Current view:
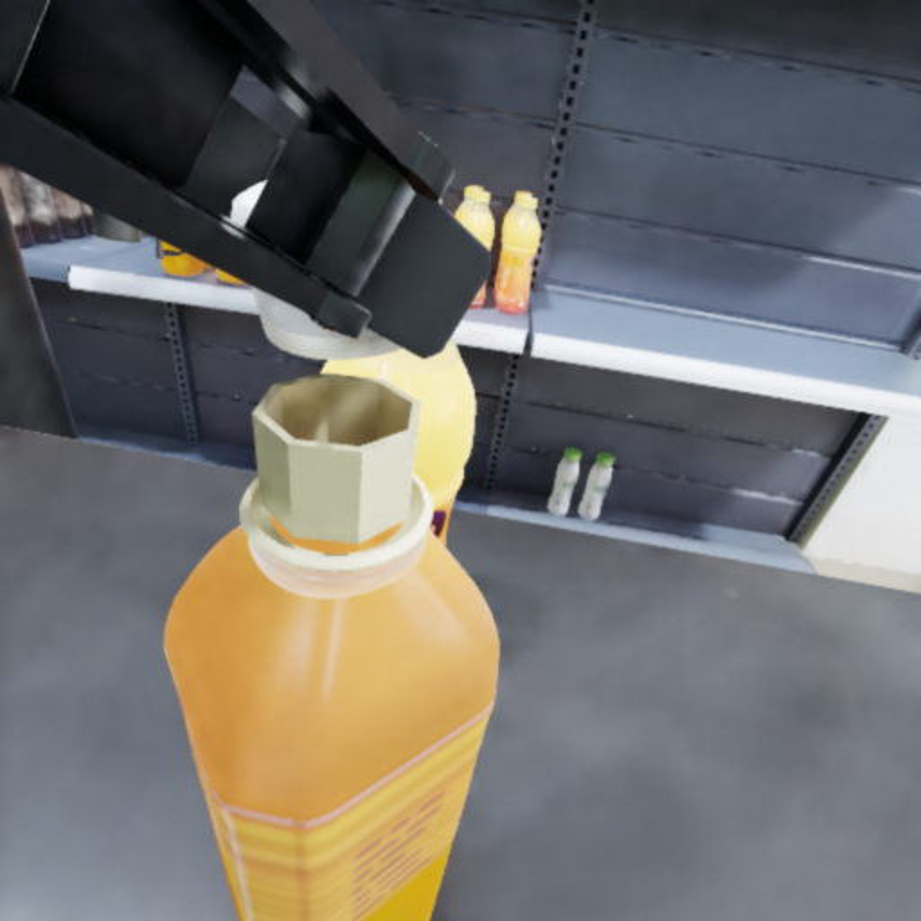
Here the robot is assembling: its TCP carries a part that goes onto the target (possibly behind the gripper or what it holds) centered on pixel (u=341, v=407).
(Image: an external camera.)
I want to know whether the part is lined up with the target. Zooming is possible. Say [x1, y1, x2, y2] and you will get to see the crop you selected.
[170, 150, 500, 480]
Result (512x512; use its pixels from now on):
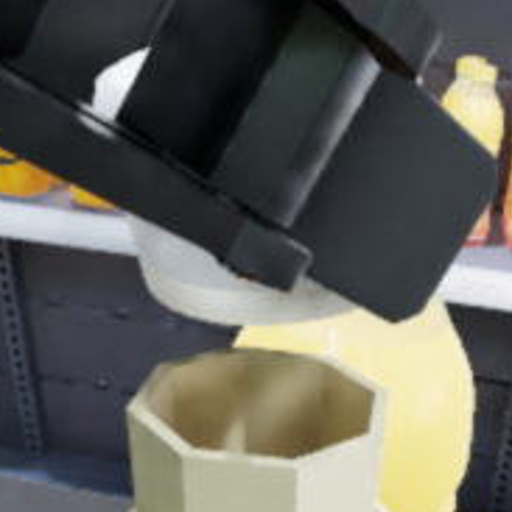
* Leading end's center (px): [290, 256]
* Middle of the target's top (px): [265, 399]
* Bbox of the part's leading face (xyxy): [146, 200, 430, 328]
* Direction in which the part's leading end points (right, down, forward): [0.03, 0.75, 0.66]
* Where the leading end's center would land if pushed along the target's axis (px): [288, 331]

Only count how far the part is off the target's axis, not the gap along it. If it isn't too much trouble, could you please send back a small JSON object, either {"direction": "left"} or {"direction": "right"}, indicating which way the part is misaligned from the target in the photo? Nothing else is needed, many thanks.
{"direction": "right"}

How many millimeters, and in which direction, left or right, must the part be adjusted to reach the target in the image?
2.3 mm, left

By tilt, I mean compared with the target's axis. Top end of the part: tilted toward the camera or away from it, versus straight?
Toward

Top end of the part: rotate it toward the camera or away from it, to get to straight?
Away

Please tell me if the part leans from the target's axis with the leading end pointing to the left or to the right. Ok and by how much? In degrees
Right, 11°

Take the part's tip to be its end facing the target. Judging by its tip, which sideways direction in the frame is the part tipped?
Right

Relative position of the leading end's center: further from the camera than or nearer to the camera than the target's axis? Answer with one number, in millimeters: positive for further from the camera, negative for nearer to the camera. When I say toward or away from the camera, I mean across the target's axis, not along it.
+17.9

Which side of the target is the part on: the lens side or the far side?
the far side
